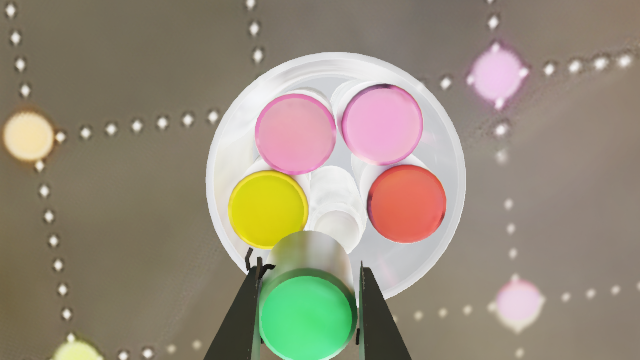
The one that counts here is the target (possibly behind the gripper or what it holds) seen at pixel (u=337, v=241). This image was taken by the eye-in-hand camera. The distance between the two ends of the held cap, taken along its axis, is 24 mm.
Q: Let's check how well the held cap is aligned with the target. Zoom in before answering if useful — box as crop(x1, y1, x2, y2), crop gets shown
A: crop(220, 200, 370, 350)
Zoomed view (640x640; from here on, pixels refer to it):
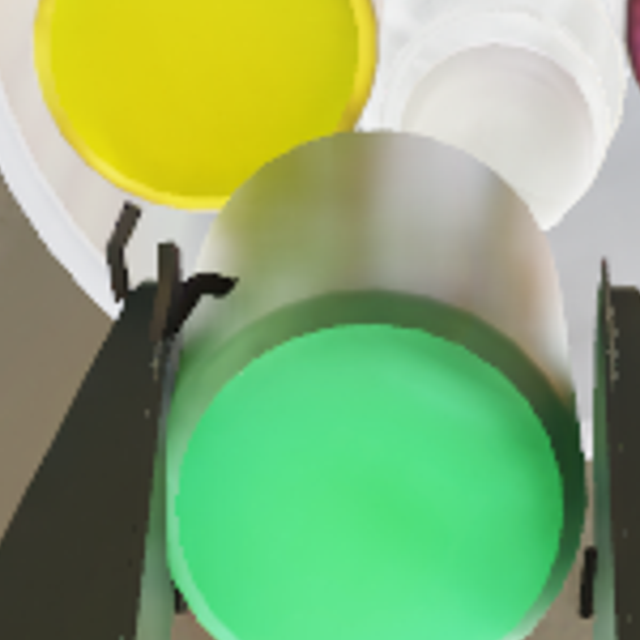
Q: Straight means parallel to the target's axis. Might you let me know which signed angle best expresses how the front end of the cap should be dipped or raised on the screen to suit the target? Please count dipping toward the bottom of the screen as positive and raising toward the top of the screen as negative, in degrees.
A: +3.2°
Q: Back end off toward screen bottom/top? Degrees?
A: Toward screen bottom, 3.2°
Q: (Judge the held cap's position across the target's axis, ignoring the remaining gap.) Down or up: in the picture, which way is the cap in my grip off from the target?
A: down
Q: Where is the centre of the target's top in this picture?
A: (502, 176)
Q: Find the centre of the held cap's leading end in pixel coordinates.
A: (375, 307)
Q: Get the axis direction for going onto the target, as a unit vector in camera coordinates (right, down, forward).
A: [-0.01, -0.15, 0.99]
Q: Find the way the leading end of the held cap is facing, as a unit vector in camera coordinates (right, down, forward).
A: [-0.01, -0.20, 0.98]
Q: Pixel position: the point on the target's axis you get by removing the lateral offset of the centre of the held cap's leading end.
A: (516, 273)
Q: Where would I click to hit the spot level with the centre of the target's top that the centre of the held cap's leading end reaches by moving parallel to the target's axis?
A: (378, 206)
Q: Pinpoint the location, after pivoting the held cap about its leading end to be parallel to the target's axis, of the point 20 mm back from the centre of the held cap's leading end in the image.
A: (371, 446)
